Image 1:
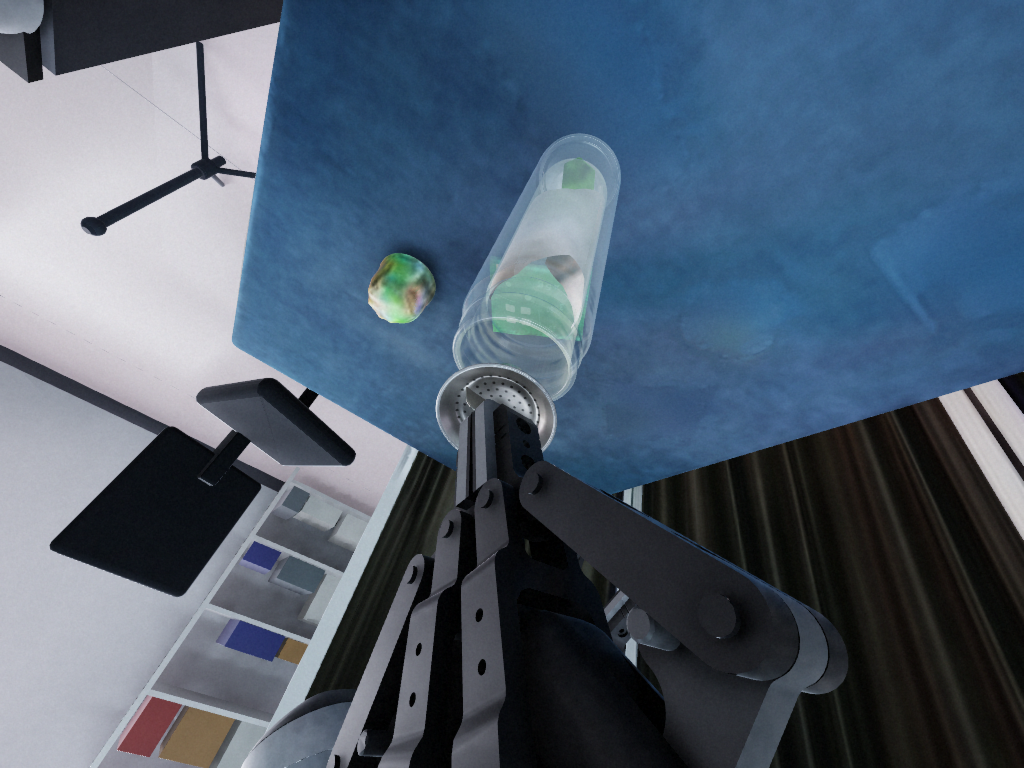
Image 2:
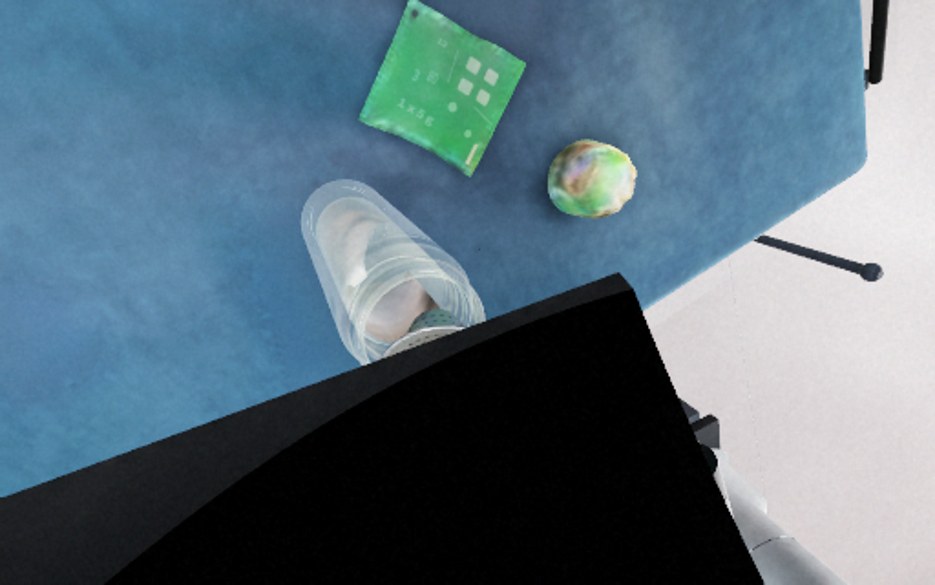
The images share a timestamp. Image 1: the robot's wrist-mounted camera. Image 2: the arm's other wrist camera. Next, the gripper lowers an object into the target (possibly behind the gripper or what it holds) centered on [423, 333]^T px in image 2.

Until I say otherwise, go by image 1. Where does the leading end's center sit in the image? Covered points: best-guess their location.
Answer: (506, 383)
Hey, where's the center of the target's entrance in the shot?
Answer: (512, 365)
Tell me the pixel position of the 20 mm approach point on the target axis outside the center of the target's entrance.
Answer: (499, 400)
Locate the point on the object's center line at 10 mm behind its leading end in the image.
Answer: (502, 395)
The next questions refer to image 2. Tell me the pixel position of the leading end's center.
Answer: (435, 329)
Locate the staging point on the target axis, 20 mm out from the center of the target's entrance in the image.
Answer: (438, 355)
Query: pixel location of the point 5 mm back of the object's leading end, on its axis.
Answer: (436, 337)
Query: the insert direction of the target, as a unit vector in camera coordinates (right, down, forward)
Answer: [-0.36, -0.34, 0.87]
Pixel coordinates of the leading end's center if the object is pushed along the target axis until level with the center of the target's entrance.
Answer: (431, 323)
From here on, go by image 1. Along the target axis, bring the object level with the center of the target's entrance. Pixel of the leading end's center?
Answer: (510, 373)
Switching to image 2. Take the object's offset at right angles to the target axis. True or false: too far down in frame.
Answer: False
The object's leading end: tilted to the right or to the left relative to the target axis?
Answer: Right
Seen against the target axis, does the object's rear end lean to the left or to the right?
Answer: Left
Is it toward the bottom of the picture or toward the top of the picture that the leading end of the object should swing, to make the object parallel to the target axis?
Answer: Down
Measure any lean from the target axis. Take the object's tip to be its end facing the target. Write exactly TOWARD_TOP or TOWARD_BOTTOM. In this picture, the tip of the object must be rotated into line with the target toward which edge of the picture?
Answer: TOWARD_BOTTOM
